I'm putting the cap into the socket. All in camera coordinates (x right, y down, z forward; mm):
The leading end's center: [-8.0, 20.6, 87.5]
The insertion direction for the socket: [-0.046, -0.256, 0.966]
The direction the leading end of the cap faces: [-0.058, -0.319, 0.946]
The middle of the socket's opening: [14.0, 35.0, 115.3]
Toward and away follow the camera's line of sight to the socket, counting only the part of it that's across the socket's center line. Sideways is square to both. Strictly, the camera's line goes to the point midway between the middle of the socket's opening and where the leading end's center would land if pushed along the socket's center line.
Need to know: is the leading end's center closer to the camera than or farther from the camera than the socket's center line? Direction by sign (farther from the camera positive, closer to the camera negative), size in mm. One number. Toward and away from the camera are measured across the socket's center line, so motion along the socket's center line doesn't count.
-24

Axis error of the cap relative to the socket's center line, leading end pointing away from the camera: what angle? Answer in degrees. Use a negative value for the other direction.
-4

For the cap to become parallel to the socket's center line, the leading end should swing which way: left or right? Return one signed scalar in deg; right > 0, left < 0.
0

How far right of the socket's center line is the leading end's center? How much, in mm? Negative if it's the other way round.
-20
